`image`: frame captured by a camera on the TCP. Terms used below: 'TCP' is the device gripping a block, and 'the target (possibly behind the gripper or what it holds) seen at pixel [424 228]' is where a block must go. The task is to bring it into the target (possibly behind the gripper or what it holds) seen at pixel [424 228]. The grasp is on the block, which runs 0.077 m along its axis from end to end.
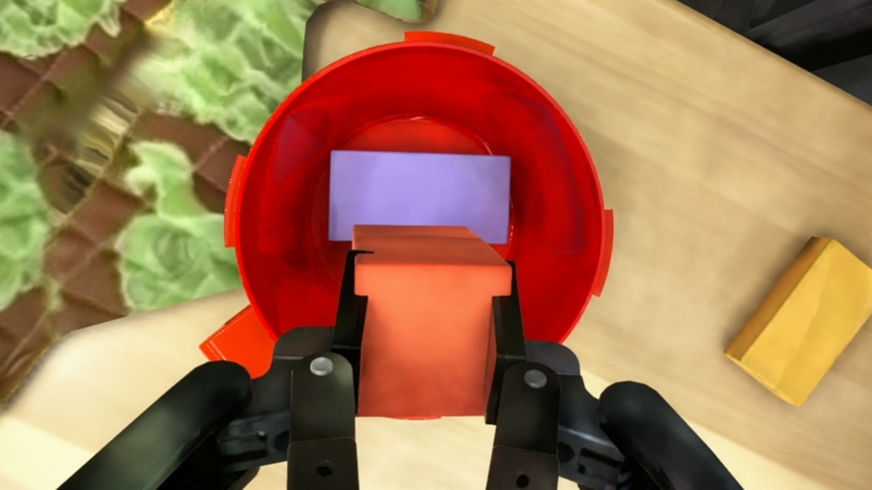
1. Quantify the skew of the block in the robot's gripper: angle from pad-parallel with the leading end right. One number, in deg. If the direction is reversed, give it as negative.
-5
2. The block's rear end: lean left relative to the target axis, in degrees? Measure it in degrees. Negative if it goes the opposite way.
-1
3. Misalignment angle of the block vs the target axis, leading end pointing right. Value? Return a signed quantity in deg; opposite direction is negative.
-1
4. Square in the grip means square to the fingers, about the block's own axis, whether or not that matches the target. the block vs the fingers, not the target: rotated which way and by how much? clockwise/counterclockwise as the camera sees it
counterclockwise, 2°
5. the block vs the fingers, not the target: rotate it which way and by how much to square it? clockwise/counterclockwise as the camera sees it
clockwise, 2°
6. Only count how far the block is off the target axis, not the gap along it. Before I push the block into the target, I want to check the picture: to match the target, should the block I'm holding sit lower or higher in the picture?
higher
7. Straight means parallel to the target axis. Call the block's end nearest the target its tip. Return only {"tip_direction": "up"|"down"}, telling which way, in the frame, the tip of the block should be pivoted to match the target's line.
{"tip_direction": "down"}
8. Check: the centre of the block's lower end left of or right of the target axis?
left
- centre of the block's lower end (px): (408, 280)
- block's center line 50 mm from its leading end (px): (420, 315)
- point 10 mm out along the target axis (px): (426, 230)
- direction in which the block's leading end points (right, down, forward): [-0.11, -0.11, 0.99]
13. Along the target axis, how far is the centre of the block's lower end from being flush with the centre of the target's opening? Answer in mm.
Can't tell exactly when looking along the axis: about 24 to 55 mm. A side view would help.
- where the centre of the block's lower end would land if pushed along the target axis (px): (404, 269)
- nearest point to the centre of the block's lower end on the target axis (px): (431, 234)
